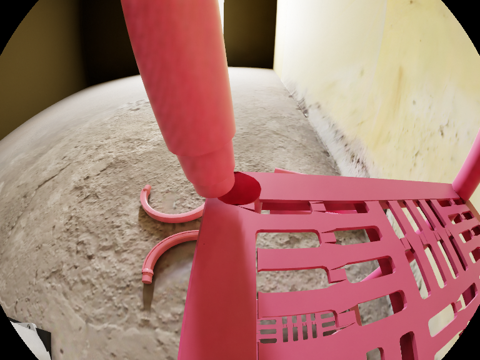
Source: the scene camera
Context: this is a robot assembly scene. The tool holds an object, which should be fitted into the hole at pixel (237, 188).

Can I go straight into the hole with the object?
Not yet. Tilt the object's upper end 8° to the right and 7° away from the viewer, pivoting on its leading end. Shift the object 10 mm to the right. Then slide it straight in.
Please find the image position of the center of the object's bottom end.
(214, 181)
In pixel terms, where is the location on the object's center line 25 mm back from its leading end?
(200, 132)
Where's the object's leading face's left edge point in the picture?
(194, 184)
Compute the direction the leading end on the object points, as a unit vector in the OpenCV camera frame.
[0.10, 0.68, 0.73]
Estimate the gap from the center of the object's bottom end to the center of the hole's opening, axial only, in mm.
4
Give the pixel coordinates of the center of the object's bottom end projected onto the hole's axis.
(237, 180)
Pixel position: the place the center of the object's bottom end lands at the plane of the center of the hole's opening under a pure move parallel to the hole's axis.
(214, 189)
